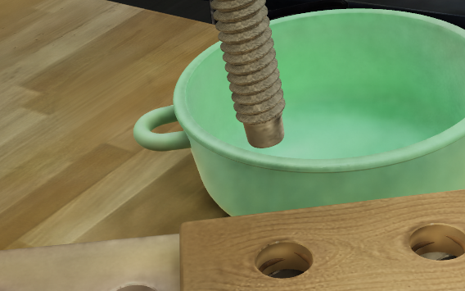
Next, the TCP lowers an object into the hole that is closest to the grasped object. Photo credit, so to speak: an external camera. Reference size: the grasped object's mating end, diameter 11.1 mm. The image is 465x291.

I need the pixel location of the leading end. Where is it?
[266, 139]

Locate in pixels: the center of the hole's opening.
[283, 258]

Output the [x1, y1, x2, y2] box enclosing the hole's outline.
[255, 241, 312, 277]

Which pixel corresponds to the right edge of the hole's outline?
[312, 256]

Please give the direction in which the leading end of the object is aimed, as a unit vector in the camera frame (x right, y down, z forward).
[0.23, 0.84, 0.49]

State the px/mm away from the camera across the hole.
2.7

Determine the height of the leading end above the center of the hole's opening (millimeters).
30.5 mm

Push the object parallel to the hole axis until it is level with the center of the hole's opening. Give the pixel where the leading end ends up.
[277, 245]

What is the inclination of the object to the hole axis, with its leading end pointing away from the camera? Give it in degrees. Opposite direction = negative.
-2

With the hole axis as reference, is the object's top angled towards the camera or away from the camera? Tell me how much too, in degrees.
Away, 2 degrees

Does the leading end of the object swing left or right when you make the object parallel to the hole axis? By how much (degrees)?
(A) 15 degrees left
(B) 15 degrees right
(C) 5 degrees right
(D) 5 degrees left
D

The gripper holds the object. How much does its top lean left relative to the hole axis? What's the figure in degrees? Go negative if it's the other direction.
5

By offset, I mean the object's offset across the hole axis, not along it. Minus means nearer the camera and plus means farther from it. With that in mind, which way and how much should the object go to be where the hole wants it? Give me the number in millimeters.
-5.2 mm

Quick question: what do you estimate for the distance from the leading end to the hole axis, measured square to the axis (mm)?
5.4 mm
